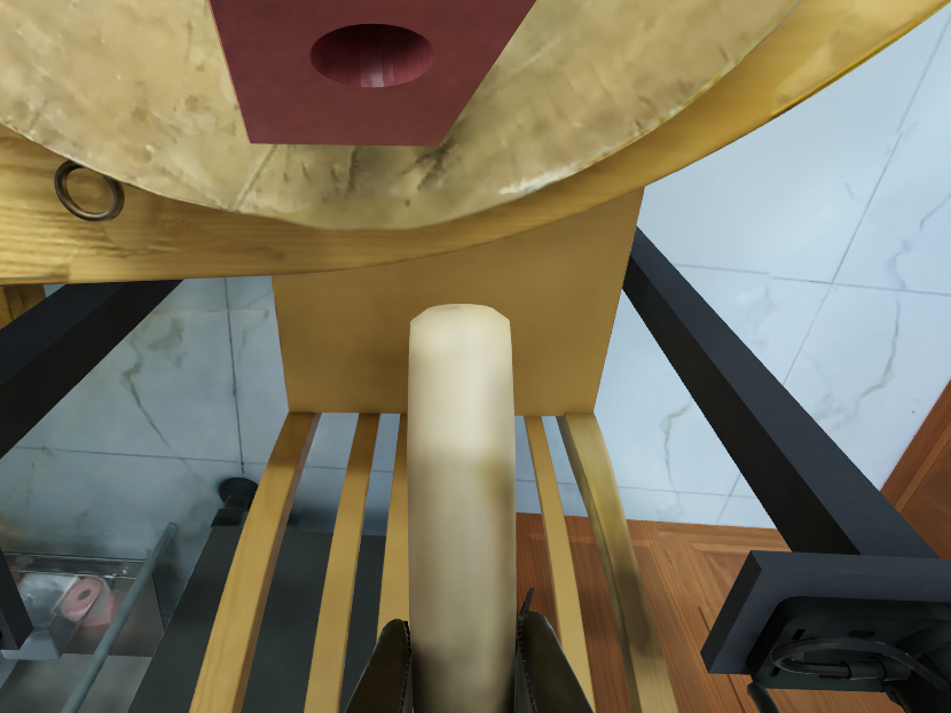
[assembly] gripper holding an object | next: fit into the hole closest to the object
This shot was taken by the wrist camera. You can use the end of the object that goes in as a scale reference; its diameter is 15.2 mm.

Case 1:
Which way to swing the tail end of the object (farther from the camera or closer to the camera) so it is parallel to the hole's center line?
Closer
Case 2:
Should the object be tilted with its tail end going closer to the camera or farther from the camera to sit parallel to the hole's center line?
Closer
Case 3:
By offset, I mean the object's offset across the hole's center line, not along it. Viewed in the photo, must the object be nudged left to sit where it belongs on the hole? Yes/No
Yes
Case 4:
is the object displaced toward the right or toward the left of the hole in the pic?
toward the right
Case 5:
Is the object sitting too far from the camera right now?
Yes
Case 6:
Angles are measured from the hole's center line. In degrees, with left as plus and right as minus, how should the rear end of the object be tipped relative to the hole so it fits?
-3°
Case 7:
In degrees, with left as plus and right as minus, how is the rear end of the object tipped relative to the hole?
+3°
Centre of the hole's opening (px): (373, 59)
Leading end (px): (460, 307)
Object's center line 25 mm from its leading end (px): (461, 478)
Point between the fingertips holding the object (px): (464, 641)
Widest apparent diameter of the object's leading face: 92 px
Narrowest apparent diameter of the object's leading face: 19 px
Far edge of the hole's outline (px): (379, 87)
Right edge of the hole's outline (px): (435, 55)
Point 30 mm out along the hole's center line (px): (390, 277)
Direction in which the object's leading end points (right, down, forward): [-0.01, -0.99, -0.17]
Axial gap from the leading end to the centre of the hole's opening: 34.6 mm
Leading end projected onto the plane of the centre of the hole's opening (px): (439, 61)
